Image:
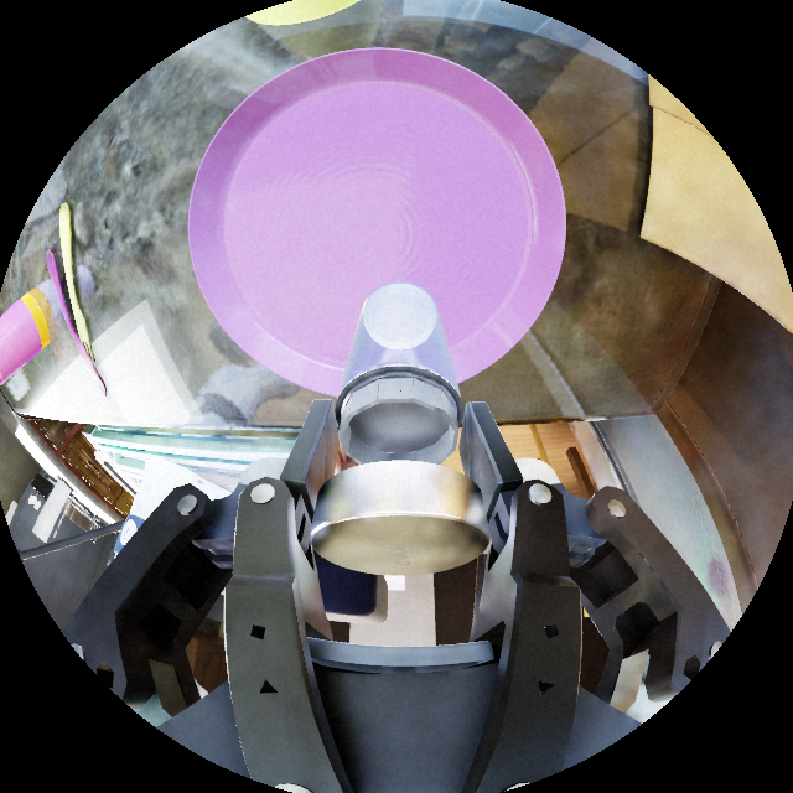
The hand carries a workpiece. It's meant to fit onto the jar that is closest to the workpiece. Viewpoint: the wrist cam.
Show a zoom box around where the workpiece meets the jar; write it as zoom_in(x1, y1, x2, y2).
zoom_in(210, 310, 510, 610)
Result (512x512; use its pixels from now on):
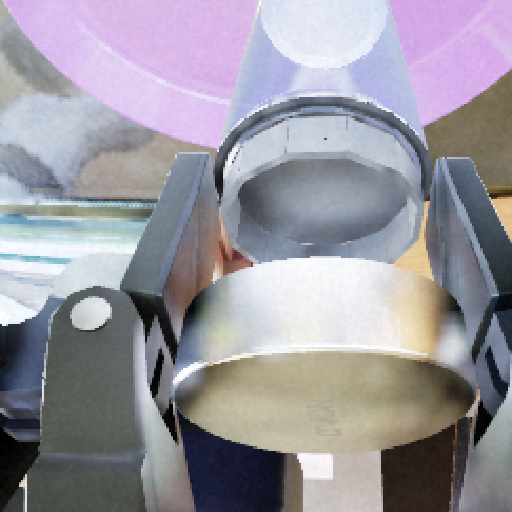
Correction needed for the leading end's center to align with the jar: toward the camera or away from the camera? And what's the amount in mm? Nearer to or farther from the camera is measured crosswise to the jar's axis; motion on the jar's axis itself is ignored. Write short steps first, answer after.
Leading end at (324, 342), jar at (322, 227)
Gap along the axis ≈ 22.7 mm
Pushed straight on, it lands at (324, 229)
Its miss has a component of 2.5 px away from the camera
Scale that way ≈ 3.44 px/mm
Offset = 2.5 / 3.44 = 0.7 mm
=> toward, 0.7 mm
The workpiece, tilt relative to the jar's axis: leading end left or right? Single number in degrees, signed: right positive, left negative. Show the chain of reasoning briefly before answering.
Leading end at (324, 342)
10 mm back along its center line: (324, 401)
If it were straight, that would be at (323, 402)
The difference has a component of 0.2 px right
At about 6.96 px/mm, that's 0.2 / 6.96 = 0.0 mm
Its back end leans asin(0.0 / 10) = 0° that way
=> 0
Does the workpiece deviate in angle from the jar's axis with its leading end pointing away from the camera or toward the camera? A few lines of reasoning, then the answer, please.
If it were straight, the workpiece would be seen about 65° from end-on
It's seen about 61° from end-on
Its back end leans 65 - 61 = 4° toward the camera, so its leading end points away from the camera
=> away
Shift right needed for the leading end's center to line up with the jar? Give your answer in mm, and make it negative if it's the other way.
-0.4
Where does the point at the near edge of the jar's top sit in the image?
(322, 150)
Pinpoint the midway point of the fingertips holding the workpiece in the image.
(324, 187)
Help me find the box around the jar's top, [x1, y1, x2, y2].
[221, 150, 423, 281]
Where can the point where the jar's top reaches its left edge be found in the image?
(221, 225)
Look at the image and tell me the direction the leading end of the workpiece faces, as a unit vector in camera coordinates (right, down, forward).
[0.01, -0.62, 0.78]
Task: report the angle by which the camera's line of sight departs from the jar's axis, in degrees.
51 deg
